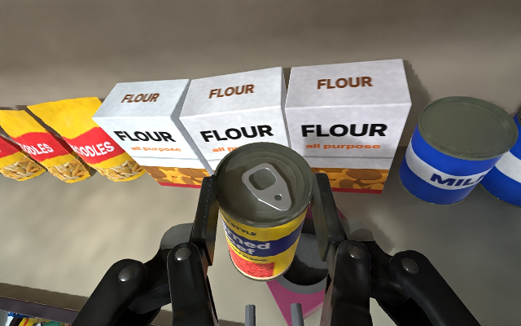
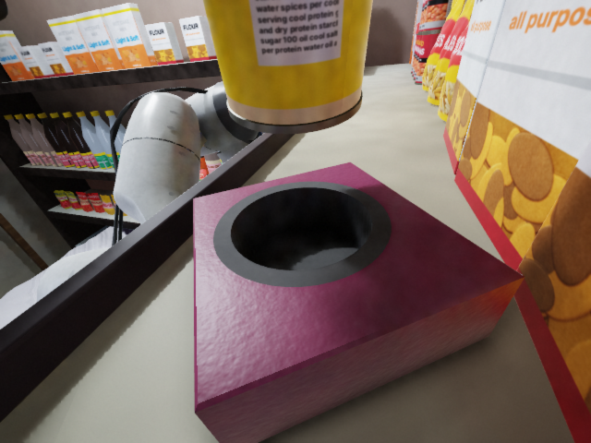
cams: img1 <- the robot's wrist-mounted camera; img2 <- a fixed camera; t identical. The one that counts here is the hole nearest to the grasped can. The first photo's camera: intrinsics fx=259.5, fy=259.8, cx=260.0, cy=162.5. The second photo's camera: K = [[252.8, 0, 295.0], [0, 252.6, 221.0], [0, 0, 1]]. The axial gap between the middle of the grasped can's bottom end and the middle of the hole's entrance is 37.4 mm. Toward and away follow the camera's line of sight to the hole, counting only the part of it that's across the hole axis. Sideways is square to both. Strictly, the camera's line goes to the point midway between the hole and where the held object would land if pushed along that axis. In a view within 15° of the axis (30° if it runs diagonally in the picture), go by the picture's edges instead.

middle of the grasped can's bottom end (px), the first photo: (262, 246)
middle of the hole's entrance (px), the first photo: (303, 253)
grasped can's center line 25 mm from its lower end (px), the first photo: (262, 233)
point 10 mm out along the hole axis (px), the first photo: (302, 249)
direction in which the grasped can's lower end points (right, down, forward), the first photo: [0.00, 0.63, 0.77]
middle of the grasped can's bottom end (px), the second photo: (294, 100)
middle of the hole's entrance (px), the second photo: (300, 219)
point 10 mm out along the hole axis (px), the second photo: (297, 197)
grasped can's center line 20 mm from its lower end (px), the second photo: (290, 41)
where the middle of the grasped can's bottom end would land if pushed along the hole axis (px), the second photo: (301, 184)
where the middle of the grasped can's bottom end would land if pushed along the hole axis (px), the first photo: (270, 259)

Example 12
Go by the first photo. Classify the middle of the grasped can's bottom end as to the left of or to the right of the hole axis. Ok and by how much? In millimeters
29.2 mm left

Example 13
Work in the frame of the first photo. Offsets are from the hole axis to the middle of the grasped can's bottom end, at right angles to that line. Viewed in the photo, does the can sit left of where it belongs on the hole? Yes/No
Yes

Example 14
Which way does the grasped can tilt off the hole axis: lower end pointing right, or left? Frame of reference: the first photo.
left

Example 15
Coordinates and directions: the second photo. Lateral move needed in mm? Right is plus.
-2.1 mm

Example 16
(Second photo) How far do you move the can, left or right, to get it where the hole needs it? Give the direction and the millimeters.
2.1 mm left
